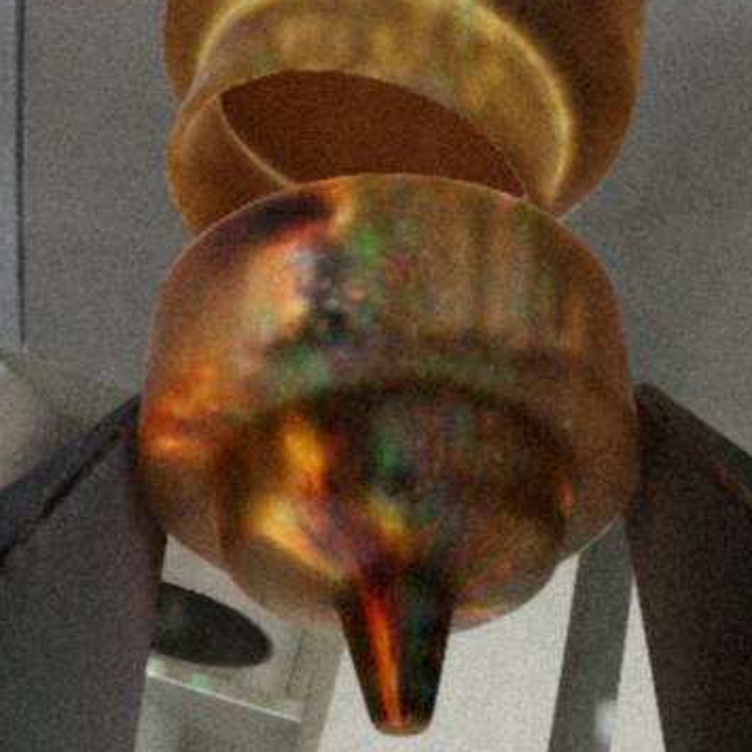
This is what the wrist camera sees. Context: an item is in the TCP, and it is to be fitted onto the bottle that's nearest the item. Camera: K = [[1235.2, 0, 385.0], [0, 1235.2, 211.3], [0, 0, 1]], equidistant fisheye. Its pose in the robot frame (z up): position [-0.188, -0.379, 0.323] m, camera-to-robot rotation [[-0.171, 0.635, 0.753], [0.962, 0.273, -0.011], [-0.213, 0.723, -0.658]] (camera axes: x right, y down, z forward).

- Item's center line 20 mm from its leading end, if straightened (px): (348, 485)
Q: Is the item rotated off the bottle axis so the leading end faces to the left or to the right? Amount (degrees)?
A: 12° left
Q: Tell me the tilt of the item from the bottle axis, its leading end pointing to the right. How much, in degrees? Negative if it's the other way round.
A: -12
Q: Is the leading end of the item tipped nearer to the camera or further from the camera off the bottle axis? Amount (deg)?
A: 6° further
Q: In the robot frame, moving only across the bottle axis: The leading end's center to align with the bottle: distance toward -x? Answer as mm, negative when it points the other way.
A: +1
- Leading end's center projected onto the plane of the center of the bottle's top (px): (415, 235)
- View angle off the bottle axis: 49°
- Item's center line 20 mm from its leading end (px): (389, 482)
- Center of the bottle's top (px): (349, 214)
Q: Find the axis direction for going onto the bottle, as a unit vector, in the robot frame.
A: [0.00, 0.00, -1.00]
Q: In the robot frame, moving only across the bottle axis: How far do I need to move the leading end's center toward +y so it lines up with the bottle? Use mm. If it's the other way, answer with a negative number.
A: -9
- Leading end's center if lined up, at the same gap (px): (314, 322)
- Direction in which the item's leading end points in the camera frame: [-0.02, -0.69, 0.72]
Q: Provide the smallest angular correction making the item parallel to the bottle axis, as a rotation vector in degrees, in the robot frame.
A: [12, 6, 0]
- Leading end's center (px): (386, 345)
